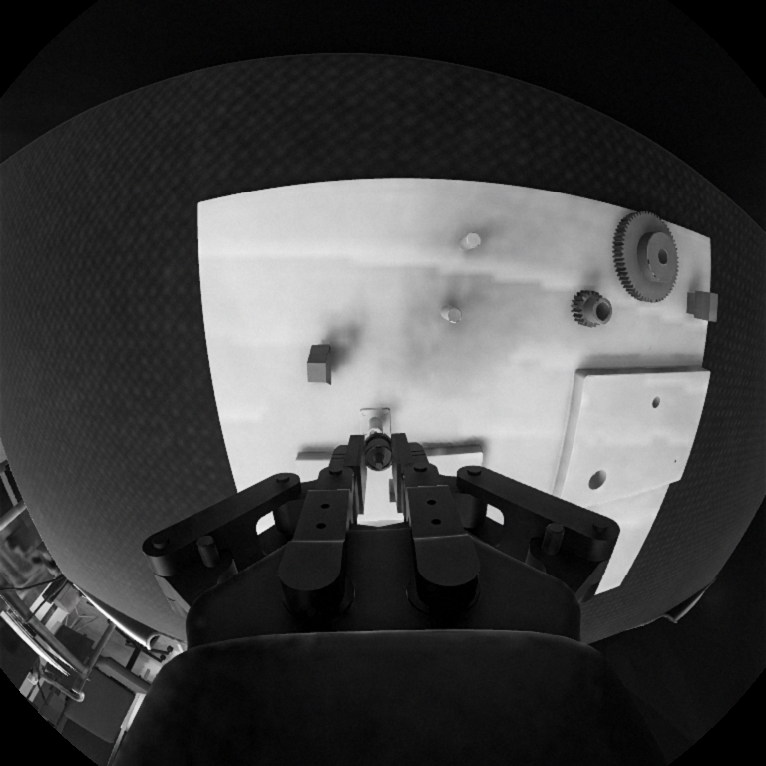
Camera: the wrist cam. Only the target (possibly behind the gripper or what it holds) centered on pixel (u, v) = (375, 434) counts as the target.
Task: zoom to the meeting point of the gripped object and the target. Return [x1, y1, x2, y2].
[310, 380, 410, 480]
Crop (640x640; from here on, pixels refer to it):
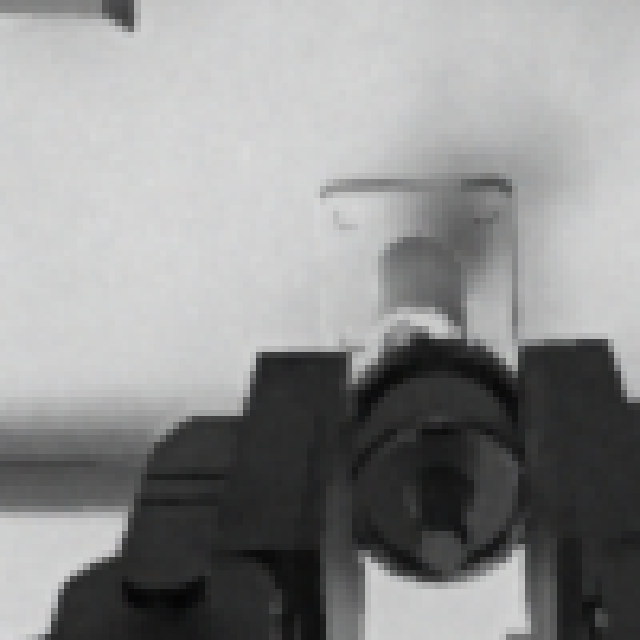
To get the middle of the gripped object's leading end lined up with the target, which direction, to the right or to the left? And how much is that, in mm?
left, 1.5 mm
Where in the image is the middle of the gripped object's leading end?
(437, 421)
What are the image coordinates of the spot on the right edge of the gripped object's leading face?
(532, 420)
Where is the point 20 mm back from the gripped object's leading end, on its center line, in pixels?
(440, 537)
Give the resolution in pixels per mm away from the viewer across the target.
10.4
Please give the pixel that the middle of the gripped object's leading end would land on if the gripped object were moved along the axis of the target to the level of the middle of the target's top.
(436, 328)
